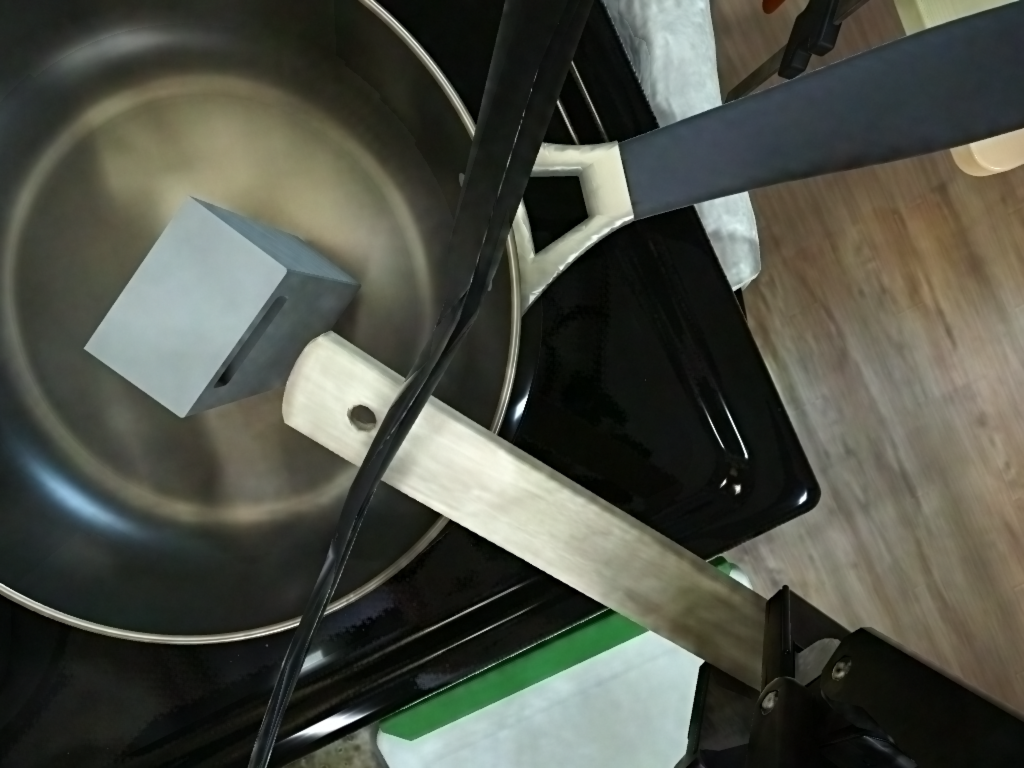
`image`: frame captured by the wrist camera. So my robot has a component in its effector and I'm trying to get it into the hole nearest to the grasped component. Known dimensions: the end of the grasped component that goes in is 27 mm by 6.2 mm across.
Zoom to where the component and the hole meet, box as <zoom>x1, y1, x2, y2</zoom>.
<zoom>60, 80, 610, 630</zoom>
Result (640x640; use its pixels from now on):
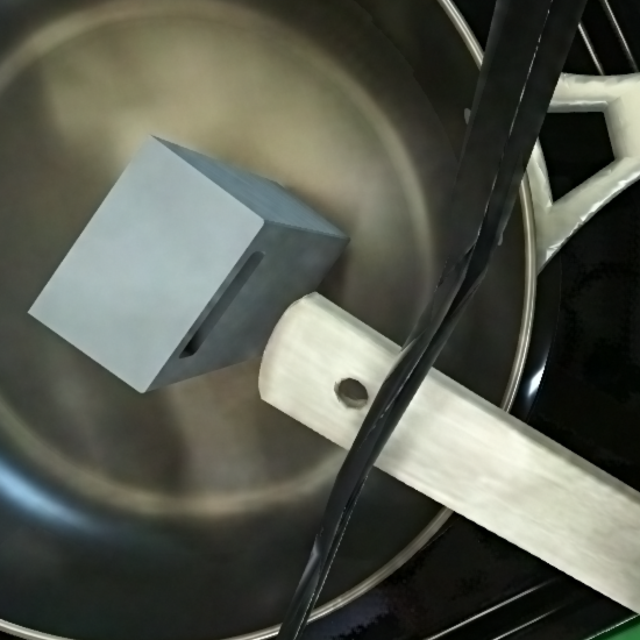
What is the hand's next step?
Swing the component's rear end 5° toward the bottom of the picture and 5° further from the camera, pivoting on its leading end. Twist it 17° clockwise, as seen from its rear end. Move the component 0.8 mm toward the bottom of the picture and 4.1 mm further from the camera. Then push it straight in.
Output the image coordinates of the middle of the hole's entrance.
[222, 304]
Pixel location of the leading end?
[273, 337]
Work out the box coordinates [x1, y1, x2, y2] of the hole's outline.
[176, 250, 267, 359]
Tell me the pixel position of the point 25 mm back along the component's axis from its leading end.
[374, 397]
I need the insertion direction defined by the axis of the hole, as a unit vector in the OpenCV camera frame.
[-0.80, -0.60, -0.07]
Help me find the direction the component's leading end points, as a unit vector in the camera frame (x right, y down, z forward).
[-0.86, -0.51, -0.01]
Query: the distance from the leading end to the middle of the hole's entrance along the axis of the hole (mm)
13.6
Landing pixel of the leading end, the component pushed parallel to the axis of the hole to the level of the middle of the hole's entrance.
[220, 298]
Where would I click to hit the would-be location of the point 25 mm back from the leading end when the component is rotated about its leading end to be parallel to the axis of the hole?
[368, 406]
